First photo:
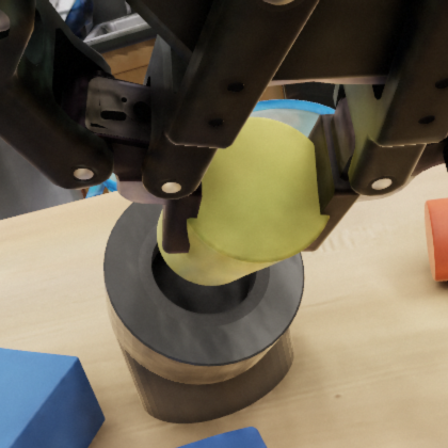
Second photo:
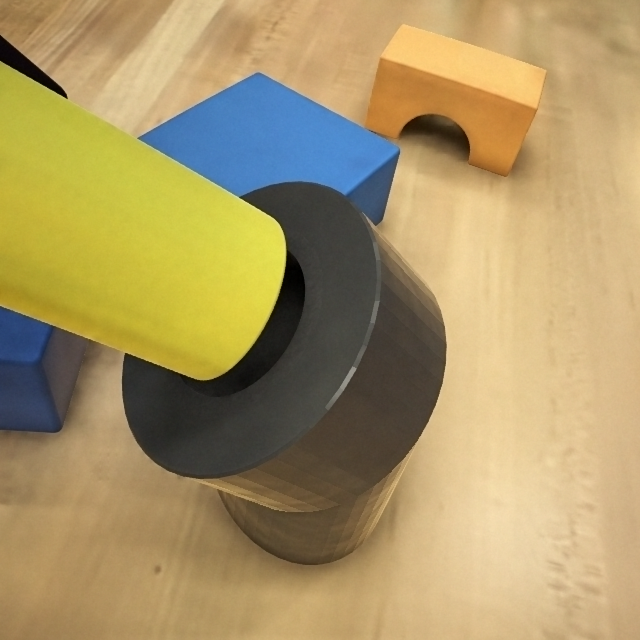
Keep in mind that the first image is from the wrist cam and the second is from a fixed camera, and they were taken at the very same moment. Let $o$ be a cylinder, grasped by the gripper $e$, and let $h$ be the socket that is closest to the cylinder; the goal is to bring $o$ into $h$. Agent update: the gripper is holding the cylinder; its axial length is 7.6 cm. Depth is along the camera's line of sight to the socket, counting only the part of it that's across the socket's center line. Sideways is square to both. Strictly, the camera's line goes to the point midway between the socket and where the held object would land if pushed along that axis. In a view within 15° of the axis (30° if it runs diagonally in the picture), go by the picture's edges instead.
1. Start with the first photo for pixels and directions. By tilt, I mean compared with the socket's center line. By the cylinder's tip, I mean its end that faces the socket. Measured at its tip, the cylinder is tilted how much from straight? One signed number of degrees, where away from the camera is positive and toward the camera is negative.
+13.8°
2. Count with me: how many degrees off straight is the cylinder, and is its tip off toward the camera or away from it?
13.8 degrees, away from the camera.
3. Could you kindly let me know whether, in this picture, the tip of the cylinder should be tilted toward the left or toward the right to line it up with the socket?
The tip should be tilted toward the right.
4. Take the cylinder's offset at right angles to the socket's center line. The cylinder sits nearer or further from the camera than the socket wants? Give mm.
Further, 7.6 mm.
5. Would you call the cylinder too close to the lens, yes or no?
No
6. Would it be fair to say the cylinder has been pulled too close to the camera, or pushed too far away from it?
pushed
